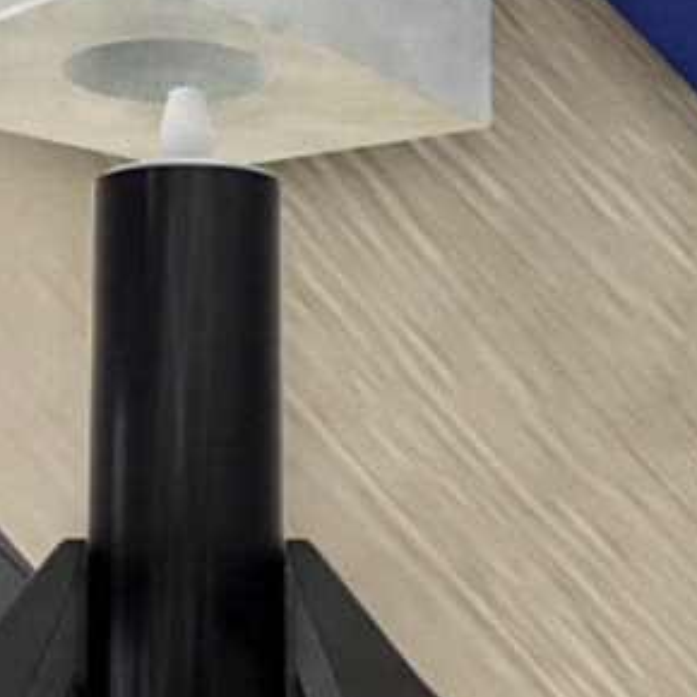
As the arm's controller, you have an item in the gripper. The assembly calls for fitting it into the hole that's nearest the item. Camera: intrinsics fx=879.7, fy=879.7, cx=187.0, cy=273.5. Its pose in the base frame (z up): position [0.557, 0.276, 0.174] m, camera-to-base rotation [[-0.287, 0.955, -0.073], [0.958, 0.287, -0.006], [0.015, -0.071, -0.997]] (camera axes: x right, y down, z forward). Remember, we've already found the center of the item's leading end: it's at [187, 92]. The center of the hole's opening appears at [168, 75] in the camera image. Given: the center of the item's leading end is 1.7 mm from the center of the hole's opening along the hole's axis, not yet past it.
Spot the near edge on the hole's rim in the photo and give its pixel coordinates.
[168, 39]

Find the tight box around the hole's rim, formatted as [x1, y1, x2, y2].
[61, 39, 275, 103]

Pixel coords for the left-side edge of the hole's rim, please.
[62, 72]

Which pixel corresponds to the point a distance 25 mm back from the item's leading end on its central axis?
[186, 288]

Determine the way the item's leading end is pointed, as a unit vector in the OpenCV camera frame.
[0.00, -1.00, 0.10]

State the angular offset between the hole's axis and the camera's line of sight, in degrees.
73

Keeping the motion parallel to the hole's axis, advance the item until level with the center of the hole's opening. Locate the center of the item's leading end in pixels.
[187, 79]

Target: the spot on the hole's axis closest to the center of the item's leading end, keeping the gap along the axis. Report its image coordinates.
[168, 88]

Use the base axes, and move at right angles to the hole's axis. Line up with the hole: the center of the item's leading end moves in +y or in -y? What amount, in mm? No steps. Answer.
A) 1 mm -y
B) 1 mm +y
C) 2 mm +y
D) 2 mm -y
D

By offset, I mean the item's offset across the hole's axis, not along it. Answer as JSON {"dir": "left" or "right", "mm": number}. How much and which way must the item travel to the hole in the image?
{"dir": "left", "mm": 2}

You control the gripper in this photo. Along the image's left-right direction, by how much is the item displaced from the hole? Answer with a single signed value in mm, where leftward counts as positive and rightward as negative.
-2 mm

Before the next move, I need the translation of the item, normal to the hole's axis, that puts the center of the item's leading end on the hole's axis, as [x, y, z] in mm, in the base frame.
[0.6, -2.3, 1.9]

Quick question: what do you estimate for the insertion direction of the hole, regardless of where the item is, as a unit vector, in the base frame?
[-0.96, -0.27, 0.00]

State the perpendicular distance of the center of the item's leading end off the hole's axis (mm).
3
